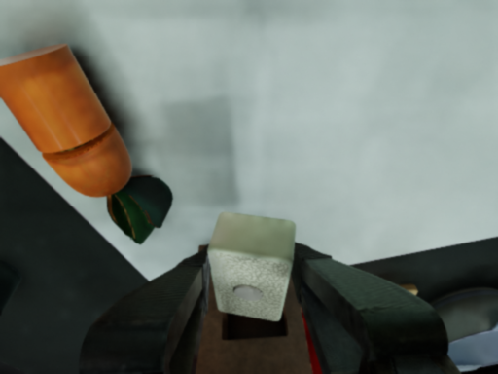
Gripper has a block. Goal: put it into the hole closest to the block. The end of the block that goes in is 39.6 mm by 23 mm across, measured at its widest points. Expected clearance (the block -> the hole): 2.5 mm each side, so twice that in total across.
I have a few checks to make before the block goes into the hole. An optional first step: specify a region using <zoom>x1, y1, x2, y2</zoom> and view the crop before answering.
<zoom>180, 204, 350, 374</zoom>
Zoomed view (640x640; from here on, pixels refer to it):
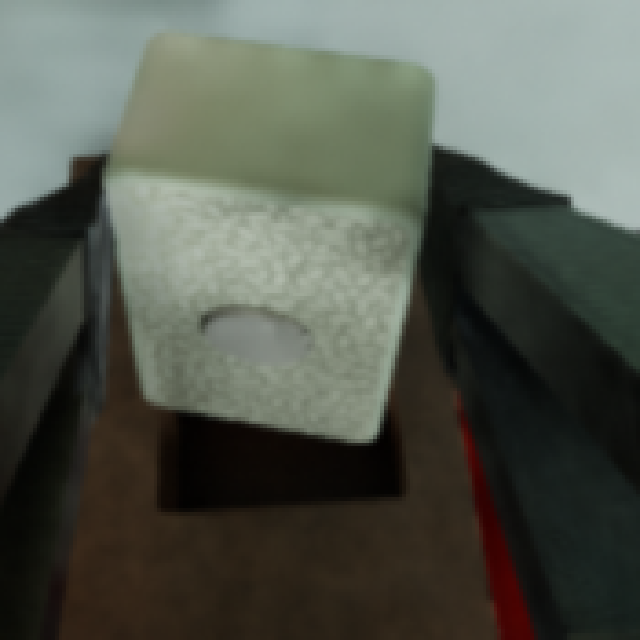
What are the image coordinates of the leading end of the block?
(269, 358)
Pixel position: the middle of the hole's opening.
(278, 425)
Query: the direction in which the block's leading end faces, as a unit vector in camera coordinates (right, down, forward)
[0.02, 0.70, 0.72]
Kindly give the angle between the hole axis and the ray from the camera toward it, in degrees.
24.2 deg
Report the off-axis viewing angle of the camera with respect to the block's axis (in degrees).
23.0 deg
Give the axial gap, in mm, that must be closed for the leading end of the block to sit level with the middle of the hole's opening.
25.1 mm
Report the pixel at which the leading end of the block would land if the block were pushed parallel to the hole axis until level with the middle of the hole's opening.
(279, 424)
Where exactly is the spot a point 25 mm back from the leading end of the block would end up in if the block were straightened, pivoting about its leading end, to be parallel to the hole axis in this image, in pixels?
(257, 280)
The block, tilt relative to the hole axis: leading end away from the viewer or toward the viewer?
away
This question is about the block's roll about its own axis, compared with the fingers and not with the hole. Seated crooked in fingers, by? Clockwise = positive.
+13.3°
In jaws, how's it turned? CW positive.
+13.3°
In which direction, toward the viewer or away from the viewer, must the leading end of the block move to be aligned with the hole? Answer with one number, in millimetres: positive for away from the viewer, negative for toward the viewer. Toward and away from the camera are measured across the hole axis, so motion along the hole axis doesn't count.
-0.3
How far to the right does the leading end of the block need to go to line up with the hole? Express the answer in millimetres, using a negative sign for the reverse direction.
-0.2
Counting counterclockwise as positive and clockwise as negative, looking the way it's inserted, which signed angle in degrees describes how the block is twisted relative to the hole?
-12.8°
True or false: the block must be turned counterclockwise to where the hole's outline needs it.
True
